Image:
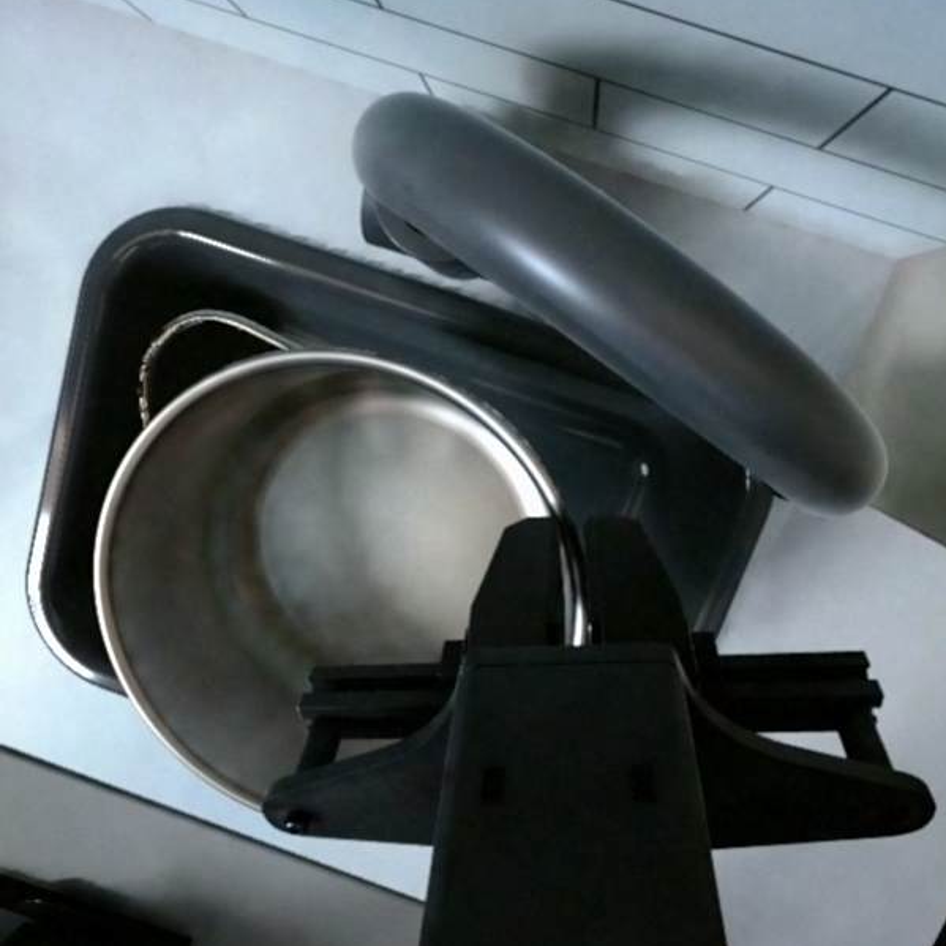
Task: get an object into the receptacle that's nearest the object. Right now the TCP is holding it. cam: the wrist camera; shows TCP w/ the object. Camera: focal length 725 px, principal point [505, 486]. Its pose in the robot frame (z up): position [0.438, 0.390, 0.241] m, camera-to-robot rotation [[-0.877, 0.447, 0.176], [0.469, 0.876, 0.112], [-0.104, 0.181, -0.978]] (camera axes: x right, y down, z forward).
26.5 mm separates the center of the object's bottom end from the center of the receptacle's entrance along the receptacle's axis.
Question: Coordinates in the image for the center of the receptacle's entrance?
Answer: [372, 548]
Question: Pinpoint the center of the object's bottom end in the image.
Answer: [391, 546]
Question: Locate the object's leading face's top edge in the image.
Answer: [385, 390]
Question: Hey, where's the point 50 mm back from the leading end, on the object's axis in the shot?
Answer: [335, 604]
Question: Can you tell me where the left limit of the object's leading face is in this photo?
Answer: [242, 542]
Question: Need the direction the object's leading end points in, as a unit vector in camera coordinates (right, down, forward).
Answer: [0.11, -0.19, 0.97]
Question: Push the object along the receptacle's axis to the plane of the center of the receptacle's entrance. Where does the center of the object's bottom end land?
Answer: [411, 526]
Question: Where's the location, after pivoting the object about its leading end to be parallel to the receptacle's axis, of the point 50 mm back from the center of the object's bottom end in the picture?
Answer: [336, 601]
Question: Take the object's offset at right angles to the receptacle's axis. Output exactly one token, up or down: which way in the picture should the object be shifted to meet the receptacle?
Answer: down
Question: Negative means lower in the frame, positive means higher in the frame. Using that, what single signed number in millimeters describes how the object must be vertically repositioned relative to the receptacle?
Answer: -8 mm
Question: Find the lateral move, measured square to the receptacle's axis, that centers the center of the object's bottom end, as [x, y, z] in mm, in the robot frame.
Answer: [16.0, 0.9, 0.0]
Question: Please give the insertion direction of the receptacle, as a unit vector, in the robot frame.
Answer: [0.00, 0.00, -1.00]
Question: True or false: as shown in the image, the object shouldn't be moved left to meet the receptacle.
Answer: False
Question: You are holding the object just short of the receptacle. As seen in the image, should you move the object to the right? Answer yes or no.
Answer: No
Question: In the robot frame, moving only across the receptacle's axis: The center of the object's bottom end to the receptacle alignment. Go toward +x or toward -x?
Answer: +x
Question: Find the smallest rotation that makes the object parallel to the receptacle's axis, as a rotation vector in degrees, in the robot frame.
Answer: [1, -1, 0]
